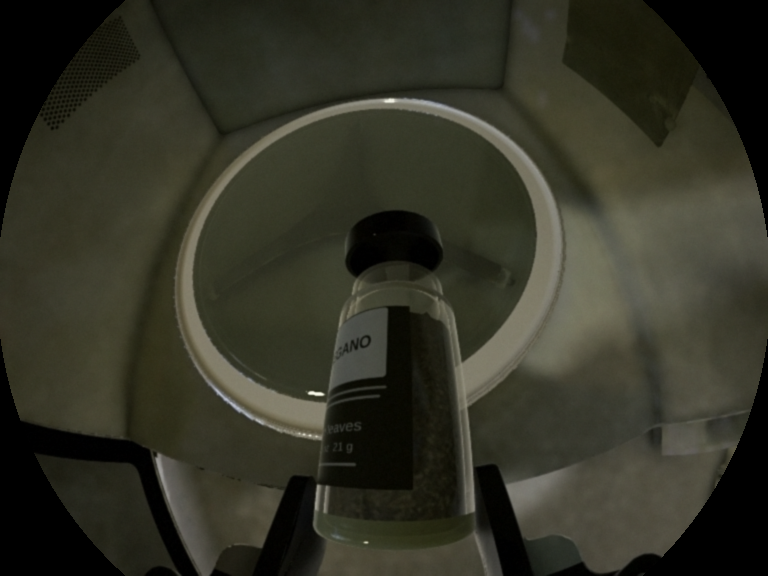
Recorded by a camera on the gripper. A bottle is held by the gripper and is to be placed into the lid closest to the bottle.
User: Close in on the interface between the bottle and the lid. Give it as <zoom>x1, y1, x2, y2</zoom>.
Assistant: <zoom>150, 166, 560, 576</zoom>
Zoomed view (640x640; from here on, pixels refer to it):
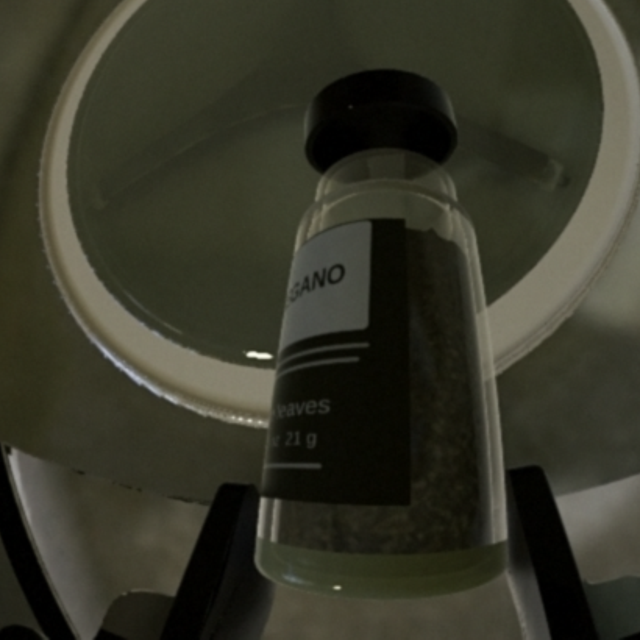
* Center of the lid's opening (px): [382, 150]
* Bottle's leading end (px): [386, 201]
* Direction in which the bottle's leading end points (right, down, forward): [0.03, -0.72, 0.69]
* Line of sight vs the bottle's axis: 47.6°
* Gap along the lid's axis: 16.5 mm
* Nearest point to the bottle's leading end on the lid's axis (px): [387, 201]
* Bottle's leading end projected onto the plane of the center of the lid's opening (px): [380, 149]
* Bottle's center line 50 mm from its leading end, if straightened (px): [404, 392]
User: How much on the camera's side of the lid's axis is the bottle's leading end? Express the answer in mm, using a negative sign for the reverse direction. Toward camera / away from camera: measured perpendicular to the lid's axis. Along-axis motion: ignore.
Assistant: +0.5
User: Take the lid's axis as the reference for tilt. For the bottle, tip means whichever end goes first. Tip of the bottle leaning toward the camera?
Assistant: No
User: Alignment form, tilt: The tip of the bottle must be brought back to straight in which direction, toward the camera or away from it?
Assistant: The tip must be brought back 16.9° toward the camera.
